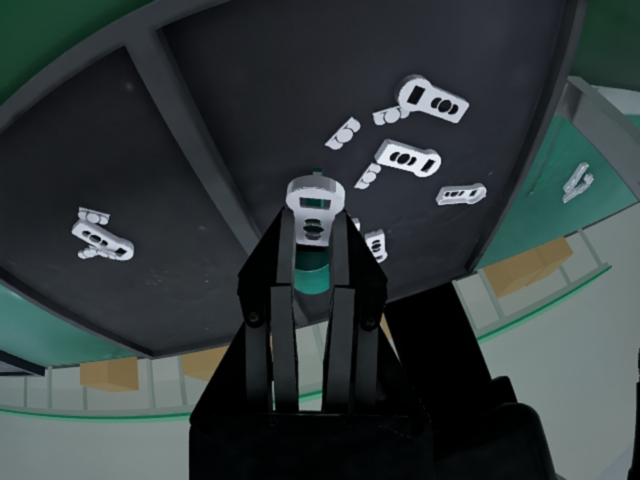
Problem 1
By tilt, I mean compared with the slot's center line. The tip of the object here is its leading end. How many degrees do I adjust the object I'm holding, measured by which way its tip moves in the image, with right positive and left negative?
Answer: 3.8°
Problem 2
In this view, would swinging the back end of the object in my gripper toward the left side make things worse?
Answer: No
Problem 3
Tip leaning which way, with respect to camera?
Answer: Away from the camera.
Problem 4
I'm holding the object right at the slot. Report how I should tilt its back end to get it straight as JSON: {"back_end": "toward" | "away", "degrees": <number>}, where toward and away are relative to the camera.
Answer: {"back_end": "away", "degrees": 10.2}
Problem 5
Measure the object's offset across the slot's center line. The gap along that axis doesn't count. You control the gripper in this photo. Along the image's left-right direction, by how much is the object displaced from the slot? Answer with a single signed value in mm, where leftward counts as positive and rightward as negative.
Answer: -2.9 mm
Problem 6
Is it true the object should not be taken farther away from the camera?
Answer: Yes
